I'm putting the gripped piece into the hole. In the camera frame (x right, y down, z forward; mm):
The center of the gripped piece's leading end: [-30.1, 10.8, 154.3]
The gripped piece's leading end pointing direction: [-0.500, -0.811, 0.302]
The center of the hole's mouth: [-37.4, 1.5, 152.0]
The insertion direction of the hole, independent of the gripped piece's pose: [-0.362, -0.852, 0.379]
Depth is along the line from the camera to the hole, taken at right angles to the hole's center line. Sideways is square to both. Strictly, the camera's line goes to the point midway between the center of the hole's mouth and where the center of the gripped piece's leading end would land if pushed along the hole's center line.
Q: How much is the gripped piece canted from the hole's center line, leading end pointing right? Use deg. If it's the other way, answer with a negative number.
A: -9

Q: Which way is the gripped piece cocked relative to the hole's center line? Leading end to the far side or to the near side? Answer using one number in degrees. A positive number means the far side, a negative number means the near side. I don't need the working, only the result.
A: -2

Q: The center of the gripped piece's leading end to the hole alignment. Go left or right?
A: left

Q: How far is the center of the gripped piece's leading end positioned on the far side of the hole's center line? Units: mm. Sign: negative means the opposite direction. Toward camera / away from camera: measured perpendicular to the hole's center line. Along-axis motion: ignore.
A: +5.5
